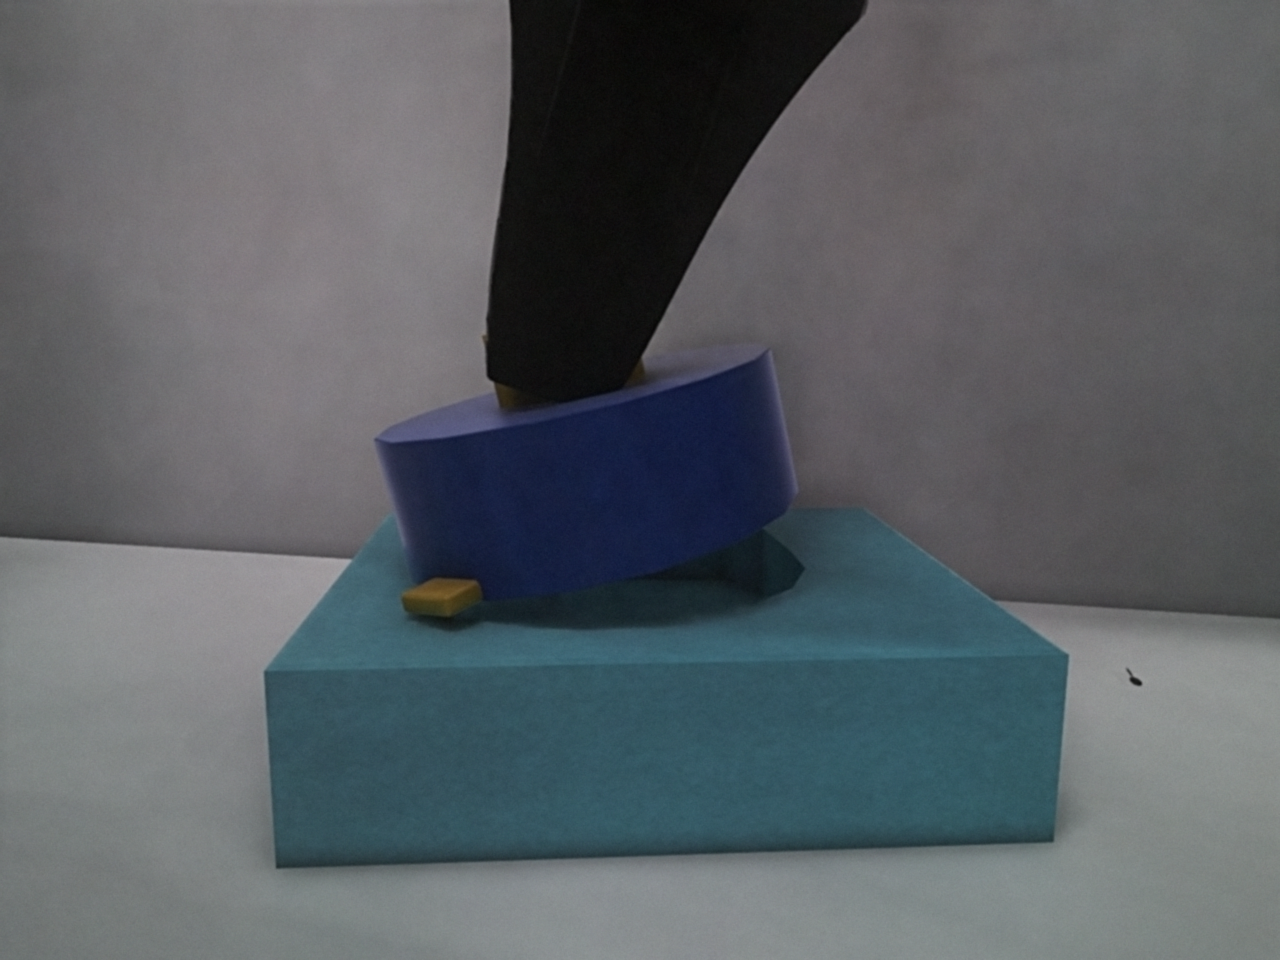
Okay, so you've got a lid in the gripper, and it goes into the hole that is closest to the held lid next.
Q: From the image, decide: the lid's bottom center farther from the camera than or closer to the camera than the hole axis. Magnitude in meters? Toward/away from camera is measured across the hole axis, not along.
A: Closer, 0.0082 m
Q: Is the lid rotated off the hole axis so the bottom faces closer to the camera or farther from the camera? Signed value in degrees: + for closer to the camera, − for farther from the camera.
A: -1
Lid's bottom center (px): (605, 528)
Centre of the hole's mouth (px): (614, 561)
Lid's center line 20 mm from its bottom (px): (580, 423)
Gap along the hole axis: 0.0084 m
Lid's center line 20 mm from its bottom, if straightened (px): (605, 420)
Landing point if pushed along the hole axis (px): (605, 572)
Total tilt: 13°
